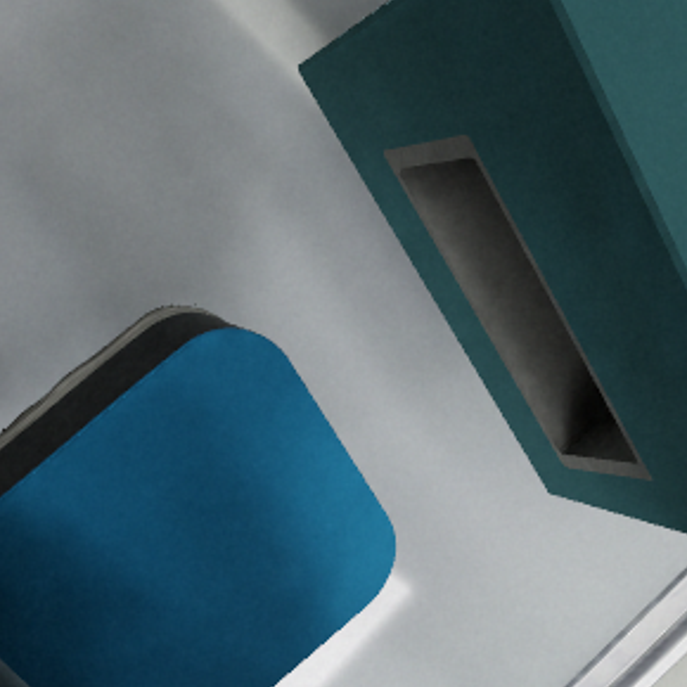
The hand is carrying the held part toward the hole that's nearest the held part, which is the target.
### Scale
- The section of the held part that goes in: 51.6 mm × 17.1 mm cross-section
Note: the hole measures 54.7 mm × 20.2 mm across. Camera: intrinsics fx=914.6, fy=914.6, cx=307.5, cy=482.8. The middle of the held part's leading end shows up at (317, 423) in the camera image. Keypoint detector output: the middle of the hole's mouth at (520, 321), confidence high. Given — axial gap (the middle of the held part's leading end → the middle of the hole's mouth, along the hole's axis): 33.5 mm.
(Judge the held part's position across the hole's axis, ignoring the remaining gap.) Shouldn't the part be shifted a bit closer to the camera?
Yes

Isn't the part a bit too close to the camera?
No

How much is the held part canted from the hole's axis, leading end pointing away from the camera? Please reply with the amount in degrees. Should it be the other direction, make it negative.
-1

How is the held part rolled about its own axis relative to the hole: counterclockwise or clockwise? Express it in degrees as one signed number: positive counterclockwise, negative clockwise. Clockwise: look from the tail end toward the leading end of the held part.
-10

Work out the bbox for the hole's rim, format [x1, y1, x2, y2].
[398, 158, 633, 463]

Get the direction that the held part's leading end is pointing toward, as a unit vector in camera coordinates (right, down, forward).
[0.76, -0.63, 0.17]

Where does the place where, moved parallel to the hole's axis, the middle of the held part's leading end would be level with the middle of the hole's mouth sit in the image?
(485, 286)

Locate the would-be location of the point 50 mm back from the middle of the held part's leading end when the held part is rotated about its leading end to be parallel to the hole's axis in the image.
(35, 654)

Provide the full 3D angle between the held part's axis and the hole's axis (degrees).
1°
